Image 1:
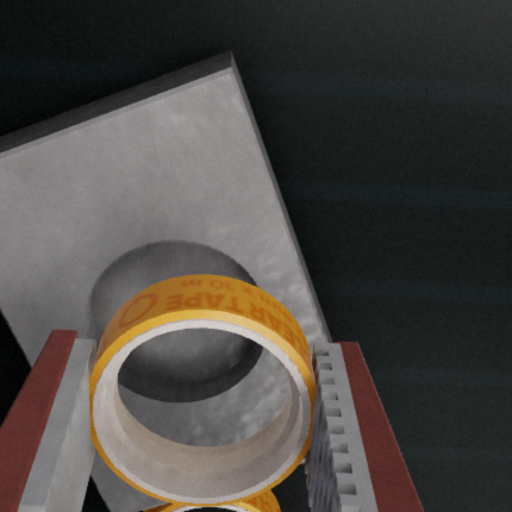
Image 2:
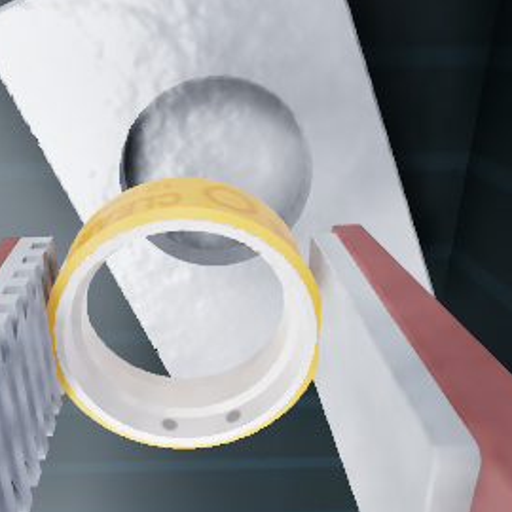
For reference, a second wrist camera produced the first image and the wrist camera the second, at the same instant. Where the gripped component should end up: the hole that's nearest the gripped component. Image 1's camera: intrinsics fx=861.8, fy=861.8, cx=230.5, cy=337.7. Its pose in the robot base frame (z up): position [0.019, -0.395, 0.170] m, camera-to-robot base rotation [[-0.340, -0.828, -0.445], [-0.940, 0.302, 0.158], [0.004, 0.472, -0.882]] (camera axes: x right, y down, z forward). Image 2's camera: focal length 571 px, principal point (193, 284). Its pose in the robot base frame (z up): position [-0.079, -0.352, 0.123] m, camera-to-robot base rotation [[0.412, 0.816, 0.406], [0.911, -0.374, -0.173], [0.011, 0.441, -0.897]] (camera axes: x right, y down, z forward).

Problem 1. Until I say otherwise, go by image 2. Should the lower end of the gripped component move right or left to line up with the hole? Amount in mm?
6.2 mm right

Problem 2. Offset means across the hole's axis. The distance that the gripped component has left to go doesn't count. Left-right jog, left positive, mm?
-6.2 mm

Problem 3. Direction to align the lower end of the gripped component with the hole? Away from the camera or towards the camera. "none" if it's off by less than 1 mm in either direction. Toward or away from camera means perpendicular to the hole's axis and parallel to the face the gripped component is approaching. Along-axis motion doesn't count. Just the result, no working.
towards

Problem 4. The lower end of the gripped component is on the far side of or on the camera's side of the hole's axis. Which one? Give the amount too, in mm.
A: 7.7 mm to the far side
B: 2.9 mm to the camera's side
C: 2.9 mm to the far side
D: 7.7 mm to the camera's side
A
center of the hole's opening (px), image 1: (176, 325)
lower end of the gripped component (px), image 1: (204, 370)
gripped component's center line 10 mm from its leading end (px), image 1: (202, 404)
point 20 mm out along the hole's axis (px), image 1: (170, 378)
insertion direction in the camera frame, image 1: [0.00, -0.47, 0.88]
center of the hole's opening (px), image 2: (215, 178)
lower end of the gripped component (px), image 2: (185, 293)
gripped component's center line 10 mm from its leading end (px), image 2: (185, 328)
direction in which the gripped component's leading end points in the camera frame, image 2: [-0.02, -0.44, 0.90]
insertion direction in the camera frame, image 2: [-0.01, -0.44, 0.90]
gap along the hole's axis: 30.7 mm
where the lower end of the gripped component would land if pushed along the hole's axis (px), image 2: (185, 220)
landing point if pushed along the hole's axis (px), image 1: (208, 289)

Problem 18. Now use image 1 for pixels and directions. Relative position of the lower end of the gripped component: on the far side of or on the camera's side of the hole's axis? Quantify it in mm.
8.3 mm to the camera's side

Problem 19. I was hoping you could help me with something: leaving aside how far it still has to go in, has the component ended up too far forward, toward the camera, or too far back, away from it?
forward
